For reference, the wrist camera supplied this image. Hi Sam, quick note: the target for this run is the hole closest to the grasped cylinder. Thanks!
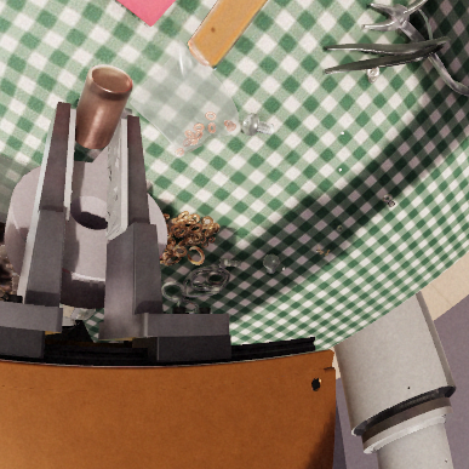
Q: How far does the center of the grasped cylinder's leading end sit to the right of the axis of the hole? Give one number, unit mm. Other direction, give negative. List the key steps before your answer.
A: Leading end at x=89, y=135, hole at x=92, y=212
Gap along the axis ≈ 29.8 mm
Pushed straight in, it lands at x=69, y=195
Its miss has a component of 26.9 px to the left
Scale that way ≈ 2.55 px/mm
Offset = 26.9 / 2.55 = 10.5 mm
Answer: -10.5
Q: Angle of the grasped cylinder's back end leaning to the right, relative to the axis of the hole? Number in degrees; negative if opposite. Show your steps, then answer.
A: Leading end at x=89, y=135
20 mm back along its center line: x=106, y=91
If it were straight, that would be at x=105, y=86
The difference has a component of 2.3 px to the right
At about 3.08 px/mm, that's 2.3 / 3.08 = 0.7 mm
Its back end leans asin(0.7 / 20) = 2° that way, so its leading end points to the left
Answer: 2
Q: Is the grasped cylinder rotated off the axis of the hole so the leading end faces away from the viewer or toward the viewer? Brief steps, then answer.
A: If it were straight, the grasped cylinder would be seen about 57° from end-on
It's seen about 48° from end-on
Its back end leans 57 - 48 = 9° toward the viewer, so its leading end points away from the viewer
Answer: away
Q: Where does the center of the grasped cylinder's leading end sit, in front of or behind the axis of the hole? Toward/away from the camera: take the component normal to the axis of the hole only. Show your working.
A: Leading end at x=89, y=135, hole at x=92, y=212
Gap along the axis ≈ 29.8 mm
Pushed straight in, it lands at x=69, y=195
Its miss has a component of 7.9 px away from the viewer
Scale that way ≈ 1.71 px/mm
Offset = 7.9 / 1.71 = 4.6 mm
Answer: behind
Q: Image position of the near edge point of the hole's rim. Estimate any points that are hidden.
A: x=87, y=228
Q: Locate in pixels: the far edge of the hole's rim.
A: x=97, y=197
